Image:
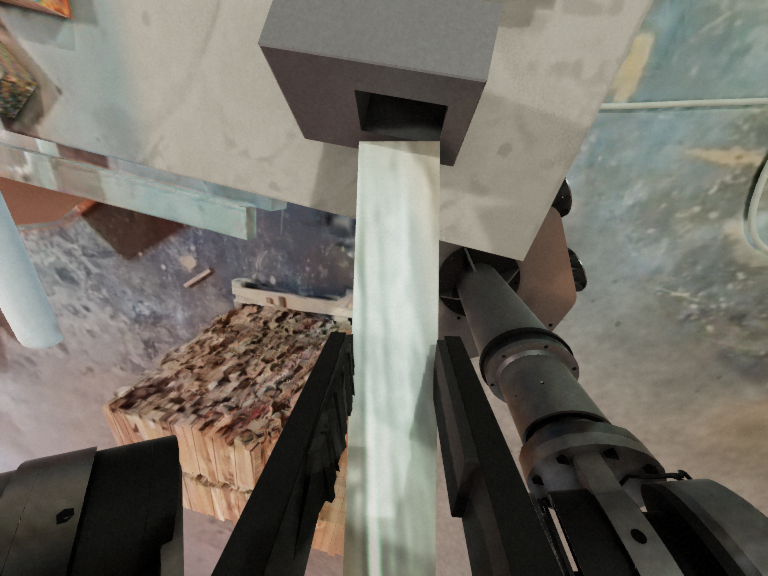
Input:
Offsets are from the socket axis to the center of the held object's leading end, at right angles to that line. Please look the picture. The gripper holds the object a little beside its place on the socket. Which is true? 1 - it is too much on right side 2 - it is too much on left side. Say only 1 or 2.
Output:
1

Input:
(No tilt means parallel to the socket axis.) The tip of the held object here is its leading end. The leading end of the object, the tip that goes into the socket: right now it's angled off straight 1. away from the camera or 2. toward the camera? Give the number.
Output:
2

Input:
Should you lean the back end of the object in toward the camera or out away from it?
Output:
toward

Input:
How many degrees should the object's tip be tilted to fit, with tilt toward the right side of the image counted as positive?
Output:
12°

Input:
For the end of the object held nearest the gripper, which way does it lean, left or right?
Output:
right

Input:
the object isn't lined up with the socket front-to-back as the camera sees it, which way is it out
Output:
back, away from the camera

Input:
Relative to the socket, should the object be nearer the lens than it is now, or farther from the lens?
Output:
Nearer

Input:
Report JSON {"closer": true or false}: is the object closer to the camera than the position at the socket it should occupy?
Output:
{"closer": false}
